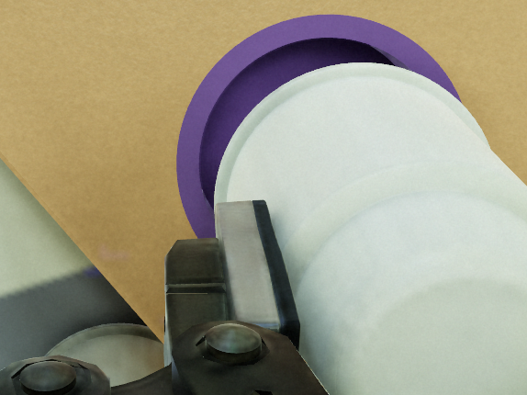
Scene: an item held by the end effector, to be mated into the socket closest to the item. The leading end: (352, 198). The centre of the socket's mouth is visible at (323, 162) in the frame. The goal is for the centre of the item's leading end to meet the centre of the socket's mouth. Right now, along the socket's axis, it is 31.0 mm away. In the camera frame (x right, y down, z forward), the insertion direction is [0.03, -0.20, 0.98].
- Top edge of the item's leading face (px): (360, 60)
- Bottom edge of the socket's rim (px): (319, 282)
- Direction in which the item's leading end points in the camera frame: [0.02, -0.28, 0.96]
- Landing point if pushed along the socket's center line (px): (324, 165)
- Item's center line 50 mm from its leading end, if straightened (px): (422, 279)
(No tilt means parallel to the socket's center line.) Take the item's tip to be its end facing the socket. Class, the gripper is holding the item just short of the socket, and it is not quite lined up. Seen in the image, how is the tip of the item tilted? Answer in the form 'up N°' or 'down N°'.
up 5°
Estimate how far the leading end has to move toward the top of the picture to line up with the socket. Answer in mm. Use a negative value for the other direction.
+0.6
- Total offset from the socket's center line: 0.6 mm
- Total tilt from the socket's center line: 5°
